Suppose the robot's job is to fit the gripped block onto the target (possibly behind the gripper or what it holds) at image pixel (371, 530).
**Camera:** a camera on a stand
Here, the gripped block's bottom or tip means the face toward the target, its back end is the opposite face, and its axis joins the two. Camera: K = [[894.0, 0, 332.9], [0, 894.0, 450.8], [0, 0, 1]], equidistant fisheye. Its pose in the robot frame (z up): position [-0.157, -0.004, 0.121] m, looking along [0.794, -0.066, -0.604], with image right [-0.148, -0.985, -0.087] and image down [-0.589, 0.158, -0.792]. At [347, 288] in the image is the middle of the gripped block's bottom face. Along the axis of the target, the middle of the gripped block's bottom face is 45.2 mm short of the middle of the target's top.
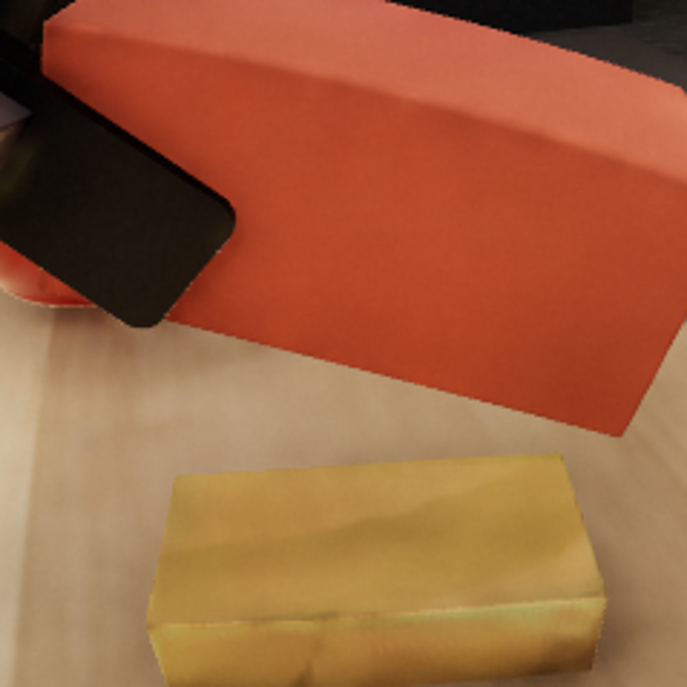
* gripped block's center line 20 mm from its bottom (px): [378, 160]
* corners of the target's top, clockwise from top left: [174, 472], [564, 447], [610, 598], [139, 626]
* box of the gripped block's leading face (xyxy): [32, 174, 620, 443]
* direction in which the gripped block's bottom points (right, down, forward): [-0.19, 0.71, 0.68]
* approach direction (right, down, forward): [0.09, 0.79, 0.60]
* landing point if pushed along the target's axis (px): [368, 531]
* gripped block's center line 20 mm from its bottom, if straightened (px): [334, 152]
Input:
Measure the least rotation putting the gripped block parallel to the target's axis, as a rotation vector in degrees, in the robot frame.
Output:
[-15, 9, 0]
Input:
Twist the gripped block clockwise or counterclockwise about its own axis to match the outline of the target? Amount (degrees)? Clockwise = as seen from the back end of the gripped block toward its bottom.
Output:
counterclockwise, 8°
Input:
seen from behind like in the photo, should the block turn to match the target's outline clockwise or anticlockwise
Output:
anticlockwise
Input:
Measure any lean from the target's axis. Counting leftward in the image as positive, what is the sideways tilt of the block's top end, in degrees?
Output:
-16°
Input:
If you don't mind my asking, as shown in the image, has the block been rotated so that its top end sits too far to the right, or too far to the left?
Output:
Its top end sits 16° too far to the right.
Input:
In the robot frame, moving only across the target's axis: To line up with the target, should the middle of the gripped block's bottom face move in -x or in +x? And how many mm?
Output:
-x, 0.1 mm
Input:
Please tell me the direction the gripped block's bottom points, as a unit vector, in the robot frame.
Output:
[0.15, 0.25, -0.96]
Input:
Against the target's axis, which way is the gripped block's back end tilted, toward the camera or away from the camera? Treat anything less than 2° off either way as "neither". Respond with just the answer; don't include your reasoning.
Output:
toward
